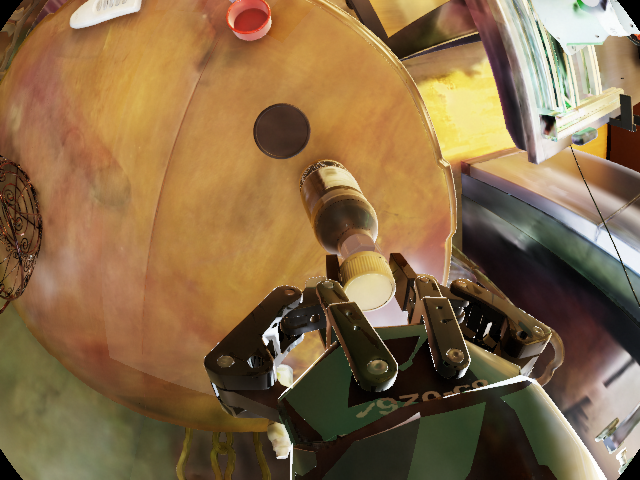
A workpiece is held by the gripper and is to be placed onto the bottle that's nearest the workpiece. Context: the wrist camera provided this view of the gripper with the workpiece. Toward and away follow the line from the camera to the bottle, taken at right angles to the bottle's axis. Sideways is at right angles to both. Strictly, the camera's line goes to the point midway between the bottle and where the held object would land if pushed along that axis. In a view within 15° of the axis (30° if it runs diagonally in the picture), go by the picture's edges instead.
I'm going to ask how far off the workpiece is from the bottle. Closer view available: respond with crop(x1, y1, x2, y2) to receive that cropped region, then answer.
crop(300, 230, 400, 330)
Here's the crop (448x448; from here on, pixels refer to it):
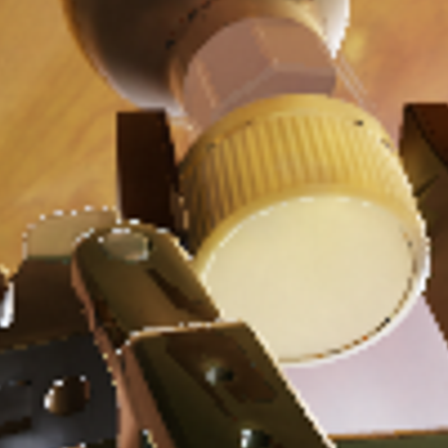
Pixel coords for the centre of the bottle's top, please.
(291, 142)
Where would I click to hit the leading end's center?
(286, 192)
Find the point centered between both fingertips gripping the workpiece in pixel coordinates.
(278, 167)
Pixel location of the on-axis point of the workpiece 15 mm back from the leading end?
(303, 262)
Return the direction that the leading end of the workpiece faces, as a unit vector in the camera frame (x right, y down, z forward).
[-0.02, -0.51, 0.86]
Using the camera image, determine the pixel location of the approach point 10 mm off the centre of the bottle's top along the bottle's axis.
(310, 180)
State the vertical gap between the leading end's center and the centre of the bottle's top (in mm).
9.0
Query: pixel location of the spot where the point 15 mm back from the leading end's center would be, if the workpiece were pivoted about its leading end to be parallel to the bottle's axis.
(315, 256)
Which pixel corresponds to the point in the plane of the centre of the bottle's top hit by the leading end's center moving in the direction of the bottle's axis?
(270, 158)
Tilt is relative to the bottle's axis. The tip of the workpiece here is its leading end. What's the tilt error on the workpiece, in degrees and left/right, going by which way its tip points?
7° right
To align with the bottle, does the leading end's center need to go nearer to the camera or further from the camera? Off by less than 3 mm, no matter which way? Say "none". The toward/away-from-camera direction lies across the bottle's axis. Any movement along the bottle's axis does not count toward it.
none
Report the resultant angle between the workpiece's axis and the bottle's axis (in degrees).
7
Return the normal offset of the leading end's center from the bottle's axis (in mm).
3.9
